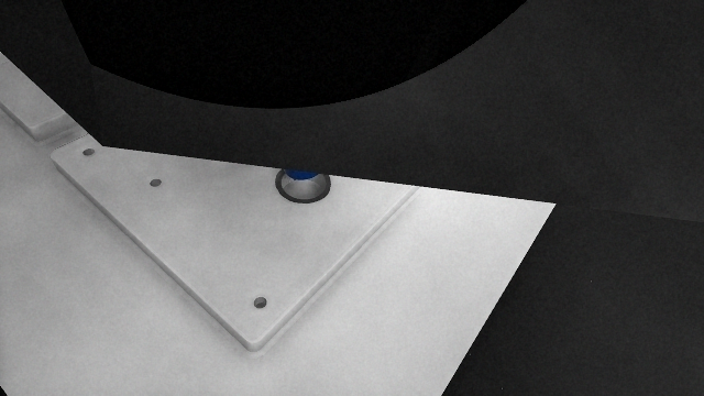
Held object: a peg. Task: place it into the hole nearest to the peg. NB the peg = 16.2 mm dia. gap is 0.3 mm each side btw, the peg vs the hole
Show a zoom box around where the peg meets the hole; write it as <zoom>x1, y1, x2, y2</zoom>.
<zoom>260, 120, 380, 240</zoom>
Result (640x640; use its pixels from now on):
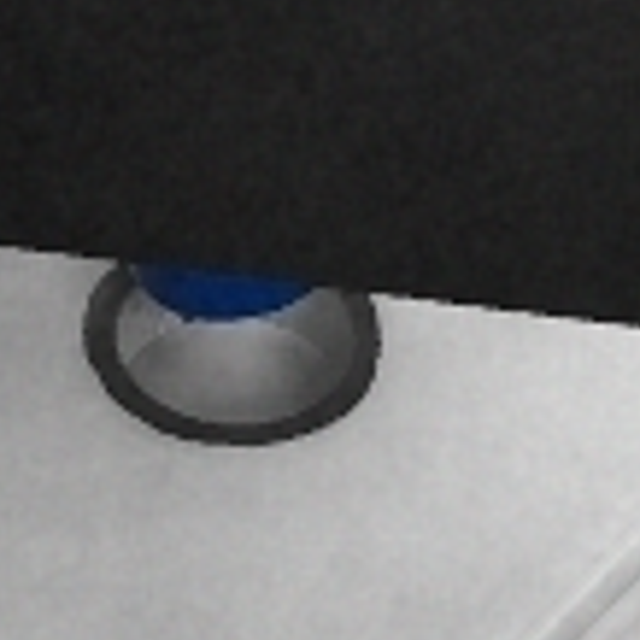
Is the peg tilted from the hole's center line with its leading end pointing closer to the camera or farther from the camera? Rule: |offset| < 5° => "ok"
ok
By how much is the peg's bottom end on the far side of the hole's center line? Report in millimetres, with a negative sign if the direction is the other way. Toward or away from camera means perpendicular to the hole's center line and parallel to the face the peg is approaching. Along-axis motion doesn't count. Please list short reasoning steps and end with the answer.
Leading end at (240, 239), hole at (236, 333)
Gap along the axis ≈ 4.2 mm
Pushed straight in, it lands at (238, 279)
Its miss has a component of 53.5 px farther from the camera
Scale that way ≈ 10.09 px/mm
Offset = 53.5 / 10.09 = 5.3 mm
=> 5.3
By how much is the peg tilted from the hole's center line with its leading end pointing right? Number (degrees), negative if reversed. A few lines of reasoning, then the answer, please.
Leading end at (240, 239)
10 mm back along its center line: (213, 140)
If it were straight, that would be at (245, 136)
The difference has a component of 32.5 px left
At about 14.78 px/mm, that's 32.5 / 14.78 = 2.2 mm
Its rear end leans asin(2.2 / 10) = 13° that way, so its leading end points right
=> 13
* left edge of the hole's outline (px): (114, 326)
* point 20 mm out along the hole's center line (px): (247, 124)
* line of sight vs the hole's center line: 42°
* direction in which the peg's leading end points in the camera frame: [0.10, 0.61, 0.79]
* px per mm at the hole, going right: 14.1
